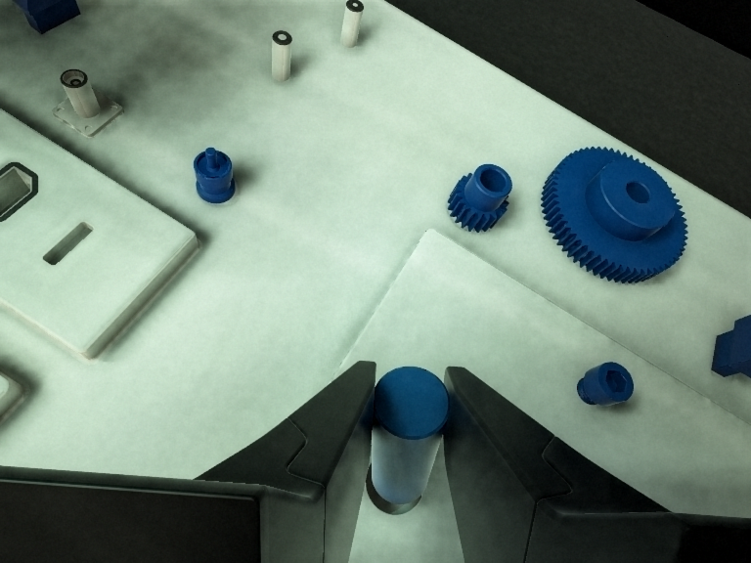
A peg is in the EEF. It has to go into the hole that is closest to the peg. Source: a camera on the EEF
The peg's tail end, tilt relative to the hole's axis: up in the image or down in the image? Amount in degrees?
13.6° up
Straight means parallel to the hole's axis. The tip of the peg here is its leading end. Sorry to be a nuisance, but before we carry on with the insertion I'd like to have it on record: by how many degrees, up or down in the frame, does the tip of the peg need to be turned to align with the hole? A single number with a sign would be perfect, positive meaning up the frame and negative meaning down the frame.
+13.6°
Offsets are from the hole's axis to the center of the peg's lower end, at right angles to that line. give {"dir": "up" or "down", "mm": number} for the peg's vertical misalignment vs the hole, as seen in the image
{"dir": "up", "mm": 1.6}
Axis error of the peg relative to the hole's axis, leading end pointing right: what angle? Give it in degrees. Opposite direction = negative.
11.0
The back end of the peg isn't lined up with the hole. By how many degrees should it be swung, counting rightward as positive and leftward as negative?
+11.0°
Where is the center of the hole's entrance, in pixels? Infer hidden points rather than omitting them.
(395, 481)
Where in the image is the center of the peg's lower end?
(399, 474)
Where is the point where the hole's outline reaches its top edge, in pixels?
(394, 450)
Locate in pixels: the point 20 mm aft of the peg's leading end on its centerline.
(403, 450)
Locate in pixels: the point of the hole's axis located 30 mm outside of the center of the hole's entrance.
(427, 476)
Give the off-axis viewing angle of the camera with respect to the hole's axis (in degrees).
14.2
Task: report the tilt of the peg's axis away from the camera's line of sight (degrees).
16.8
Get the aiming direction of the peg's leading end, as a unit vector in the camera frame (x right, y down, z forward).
[-0.01, 0.62, 0.79]
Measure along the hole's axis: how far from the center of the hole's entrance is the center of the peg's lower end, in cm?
Hard to tell when looking along the axis: probably 0.10 to 1.70 cm. A look from the side would settle it.
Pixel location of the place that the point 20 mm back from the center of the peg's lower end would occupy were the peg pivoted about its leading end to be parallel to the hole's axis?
(420, 470)
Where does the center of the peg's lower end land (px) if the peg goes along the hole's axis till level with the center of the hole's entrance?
(396, 475)
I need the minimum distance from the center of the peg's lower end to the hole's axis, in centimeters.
0.17
